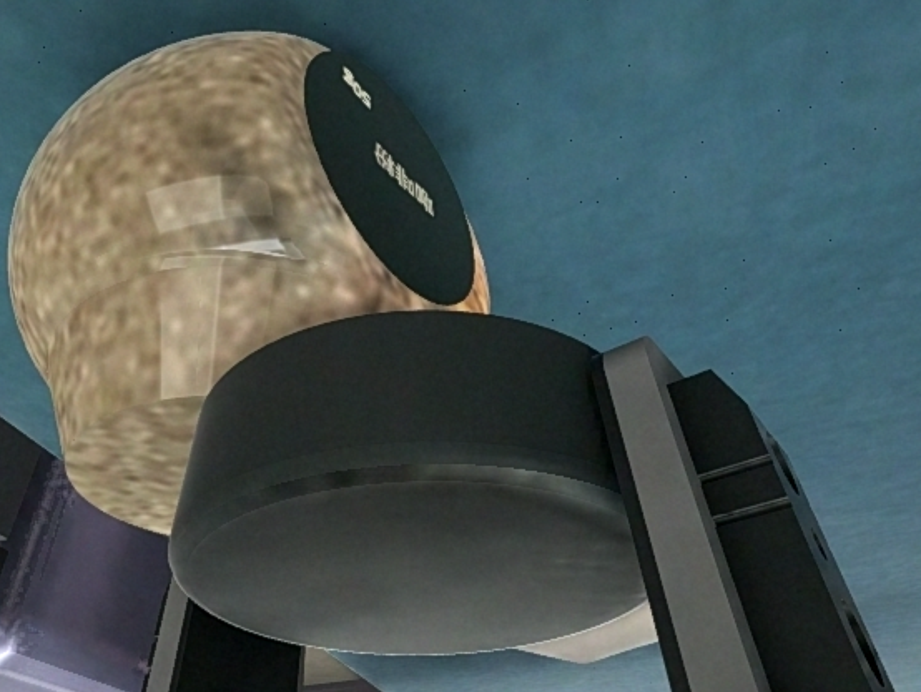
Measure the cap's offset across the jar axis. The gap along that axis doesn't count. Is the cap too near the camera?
Yes

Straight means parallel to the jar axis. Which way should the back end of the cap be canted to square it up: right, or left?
It should be canted right.

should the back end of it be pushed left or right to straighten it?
right

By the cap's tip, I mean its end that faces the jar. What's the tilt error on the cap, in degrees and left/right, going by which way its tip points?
2° right

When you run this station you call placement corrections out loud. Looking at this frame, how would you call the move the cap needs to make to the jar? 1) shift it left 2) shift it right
1
